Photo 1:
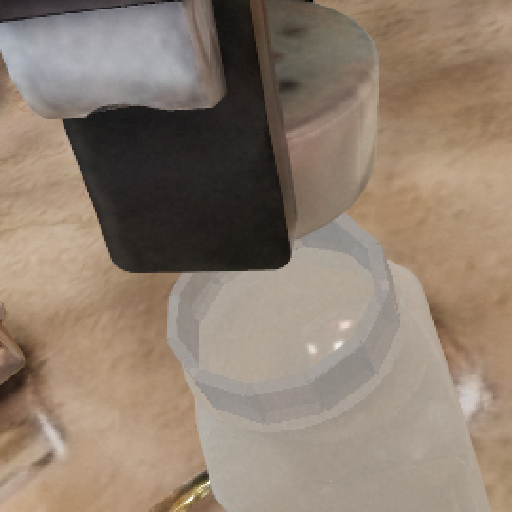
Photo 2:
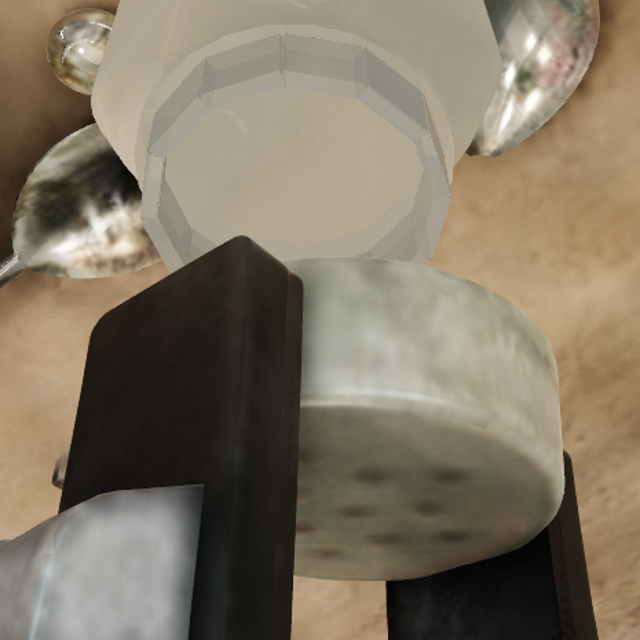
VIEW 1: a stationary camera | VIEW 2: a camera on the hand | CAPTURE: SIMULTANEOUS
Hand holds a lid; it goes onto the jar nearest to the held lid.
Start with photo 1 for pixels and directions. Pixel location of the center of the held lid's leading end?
(230, 162)
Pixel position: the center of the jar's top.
(270, 292)
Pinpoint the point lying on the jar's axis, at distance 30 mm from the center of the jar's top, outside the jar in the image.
(194, 152)
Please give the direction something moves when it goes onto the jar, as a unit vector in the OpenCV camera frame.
[0.40, 0.61, 0.68]
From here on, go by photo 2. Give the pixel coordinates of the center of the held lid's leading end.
(358, 366)
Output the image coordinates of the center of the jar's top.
(296, 208)
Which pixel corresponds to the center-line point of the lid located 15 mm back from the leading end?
(351, 500)
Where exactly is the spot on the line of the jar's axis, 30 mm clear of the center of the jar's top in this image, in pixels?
(295, 398)
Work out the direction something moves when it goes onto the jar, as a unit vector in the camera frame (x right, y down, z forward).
[-0.05, -0.61, 0.79]
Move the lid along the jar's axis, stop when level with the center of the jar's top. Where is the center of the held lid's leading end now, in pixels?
(351, 253)
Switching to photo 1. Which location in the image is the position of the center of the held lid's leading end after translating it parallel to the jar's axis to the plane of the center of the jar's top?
(272, 246)
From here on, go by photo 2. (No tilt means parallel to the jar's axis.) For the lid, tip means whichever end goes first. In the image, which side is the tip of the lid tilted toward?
Right
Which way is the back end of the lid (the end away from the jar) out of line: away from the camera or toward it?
Away from the camera
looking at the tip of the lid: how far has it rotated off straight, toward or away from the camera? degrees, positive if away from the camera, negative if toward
-15°
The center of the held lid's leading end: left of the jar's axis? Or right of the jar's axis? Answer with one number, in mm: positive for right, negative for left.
6.3
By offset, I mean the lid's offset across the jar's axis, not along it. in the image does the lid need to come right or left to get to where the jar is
left
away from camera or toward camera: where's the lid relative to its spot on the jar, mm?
away from camera, 6.8 mm
